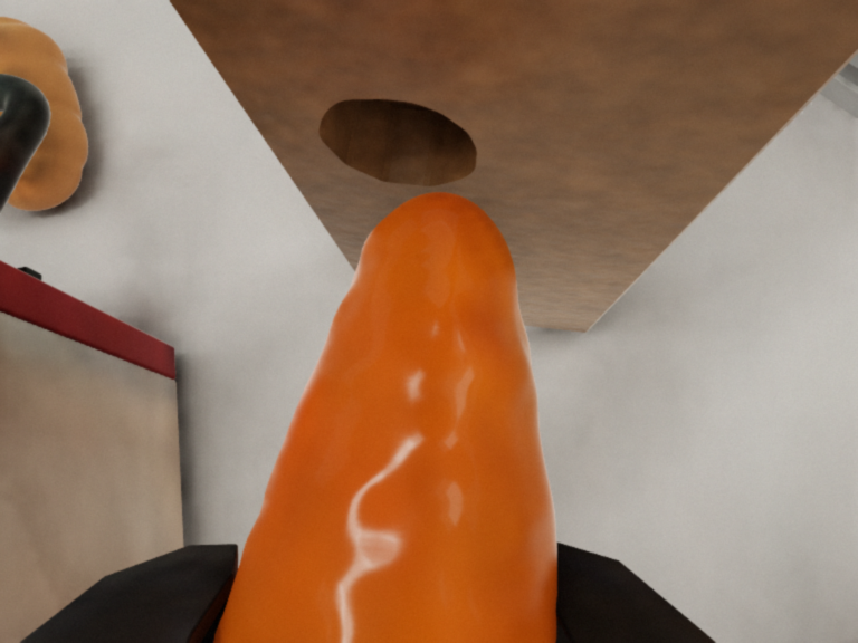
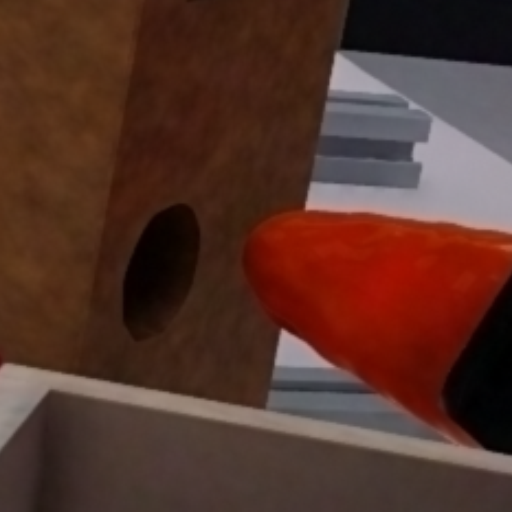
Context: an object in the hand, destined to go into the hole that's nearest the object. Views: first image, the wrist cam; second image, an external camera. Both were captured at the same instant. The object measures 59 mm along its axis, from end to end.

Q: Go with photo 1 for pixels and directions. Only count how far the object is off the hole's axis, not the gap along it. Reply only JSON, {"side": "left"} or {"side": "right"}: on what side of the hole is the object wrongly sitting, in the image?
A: {"side": "right"}

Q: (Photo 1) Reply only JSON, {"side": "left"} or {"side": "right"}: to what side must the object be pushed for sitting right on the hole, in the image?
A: {"side": "left"}

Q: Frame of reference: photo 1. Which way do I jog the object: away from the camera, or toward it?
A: away

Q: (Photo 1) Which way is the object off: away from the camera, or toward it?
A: toward
